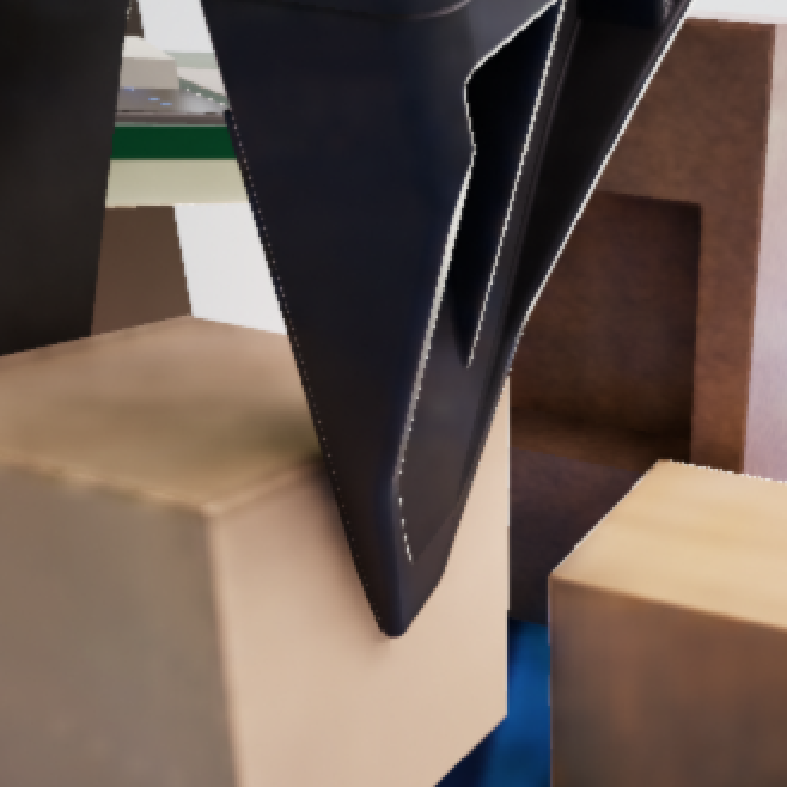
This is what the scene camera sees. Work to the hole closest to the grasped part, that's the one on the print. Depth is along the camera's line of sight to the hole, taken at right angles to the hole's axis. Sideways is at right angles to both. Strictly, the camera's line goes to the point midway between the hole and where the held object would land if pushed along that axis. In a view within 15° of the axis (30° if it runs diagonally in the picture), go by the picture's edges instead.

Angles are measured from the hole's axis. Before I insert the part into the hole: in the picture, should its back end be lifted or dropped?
Dropped
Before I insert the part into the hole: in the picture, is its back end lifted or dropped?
Lifted
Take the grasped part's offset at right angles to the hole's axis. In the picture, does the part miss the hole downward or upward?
It misses downward in the picture.
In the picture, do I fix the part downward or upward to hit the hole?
Fix it upward in the picture.
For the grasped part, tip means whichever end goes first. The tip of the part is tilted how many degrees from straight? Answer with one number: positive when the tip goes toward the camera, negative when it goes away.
-2.4°
